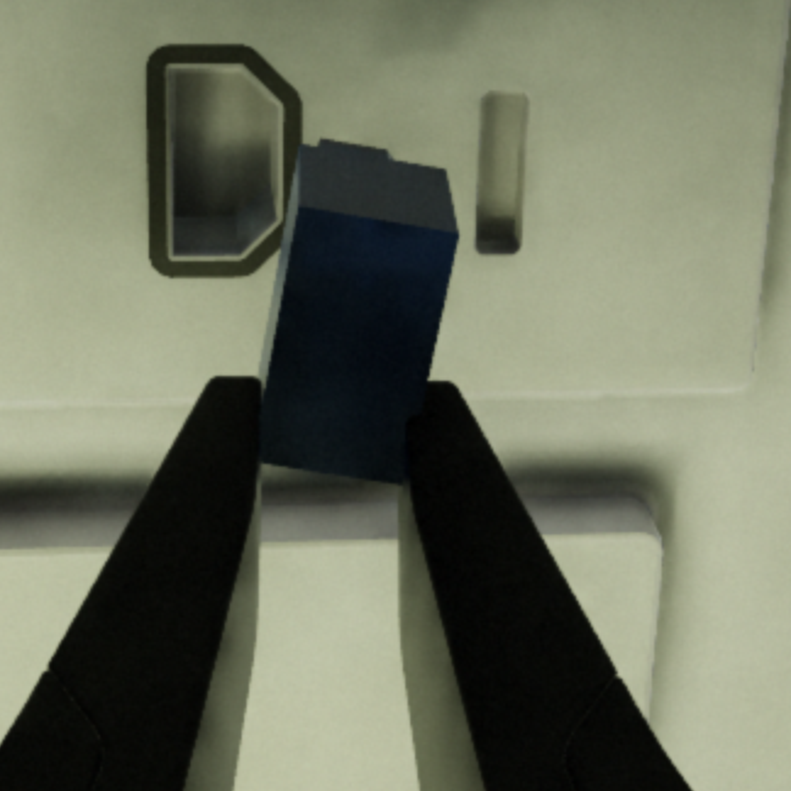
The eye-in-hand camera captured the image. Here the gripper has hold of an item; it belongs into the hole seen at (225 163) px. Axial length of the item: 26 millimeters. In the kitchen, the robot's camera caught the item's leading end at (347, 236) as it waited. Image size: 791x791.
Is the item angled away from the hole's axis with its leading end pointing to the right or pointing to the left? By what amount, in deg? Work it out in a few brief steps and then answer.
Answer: Leading end at (347, 236)
20 mm back along its center line: (352, 319)
If it were straight, that would be at (370, 320)
The difference has a component of 17.9 px to the left
At about 12.78 px/mm, that's 17.9 / 12.78 = 1.4 mm
Its back end leans asin(1.4 / 20) = 4° that way, so its leading end points to the right
Answer: 4 deg right
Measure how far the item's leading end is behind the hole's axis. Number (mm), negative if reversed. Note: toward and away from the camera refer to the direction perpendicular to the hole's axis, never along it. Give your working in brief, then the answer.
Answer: Leading end at (347, 236), hole at (225, 163)
Gap along the axis ≈ 20.7 mm
Pushed straight in, it lands at (329, 165)
Its miss has a component of 20.3 px away from the viewer
Scale that way ≈ 9.98 px/mm
Offset = 20.3 / 9.98 = 2.0 mm
Answer: 2.0
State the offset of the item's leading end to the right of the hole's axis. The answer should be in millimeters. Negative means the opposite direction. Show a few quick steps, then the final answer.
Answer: Leading end at (347, 236), hole at (225, 163)
Gap along the axis ≈ 20.7 mm
Pushed straight in, it lands at (329, 165)
Its miss has a component of 101.8 px to the right
Scale that way ≈ 10.43 px/mm
Offset = 101.8 / 10.43 = 9.8 mm
Answer: 9.8
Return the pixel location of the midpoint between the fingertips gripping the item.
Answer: (315, 419)
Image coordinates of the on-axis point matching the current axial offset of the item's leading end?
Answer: (233, 234)
